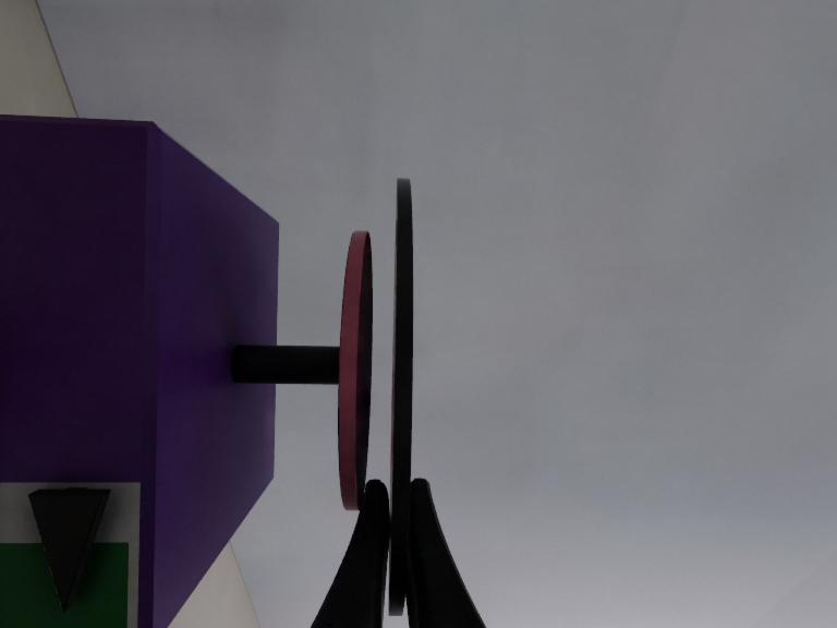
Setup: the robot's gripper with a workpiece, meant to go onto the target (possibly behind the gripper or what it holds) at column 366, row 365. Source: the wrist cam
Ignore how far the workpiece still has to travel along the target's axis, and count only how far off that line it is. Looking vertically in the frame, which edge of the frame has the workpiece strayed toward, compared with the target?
The bottom edge
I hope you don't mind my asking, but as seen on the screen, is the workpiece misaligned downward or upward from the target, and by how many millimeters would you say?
Downward, 5 mm
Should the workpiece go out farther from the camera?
No
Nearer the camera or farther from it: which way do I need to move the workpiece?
Nearer the camera.
